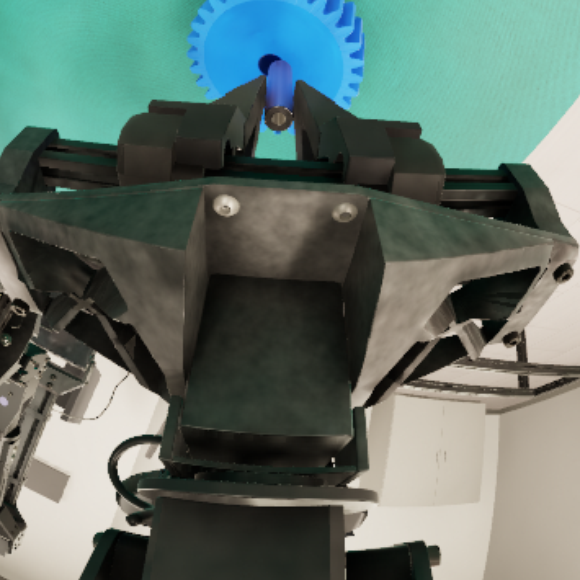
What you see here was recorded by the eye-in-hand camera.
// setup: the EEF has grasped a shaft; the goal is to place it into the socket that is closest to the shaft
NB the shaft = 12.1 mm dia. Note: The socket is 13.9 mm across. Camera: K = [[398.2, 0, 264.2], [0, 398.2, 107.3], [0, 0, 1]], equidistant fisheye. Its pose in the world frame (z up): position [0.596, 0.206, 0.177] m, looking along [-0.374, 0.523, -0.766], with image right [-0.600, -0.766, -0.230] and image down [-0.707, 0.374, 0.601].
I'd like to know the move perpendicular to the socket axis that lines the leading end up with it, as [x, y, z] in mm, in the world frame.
[3.4, 4.2, 0.0]

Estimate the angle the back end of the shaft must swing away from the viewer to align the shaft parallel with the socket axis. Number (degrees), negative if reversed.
14

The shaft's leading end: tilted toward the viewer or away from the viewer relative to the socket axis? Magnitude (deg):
away, 14°

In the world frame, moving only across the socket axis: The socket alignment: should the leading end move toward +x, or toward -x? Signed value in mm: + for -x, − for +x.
-3.4

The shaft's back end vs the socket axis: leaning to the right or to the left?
right

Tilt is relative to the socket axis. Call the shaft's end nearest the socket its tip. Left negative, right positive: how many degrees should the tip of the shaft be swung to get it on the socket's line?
7°
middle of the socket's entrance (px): [271, 66]
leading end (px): [280, 70]
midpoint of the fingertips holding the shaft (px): [279, 99]
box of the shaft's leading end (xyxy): [268, 59, 291, 81]
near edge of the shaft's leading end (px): [284, 60]
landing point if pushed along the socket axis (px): [281, 67]
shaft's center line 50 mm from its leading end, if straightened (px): [256, 132]
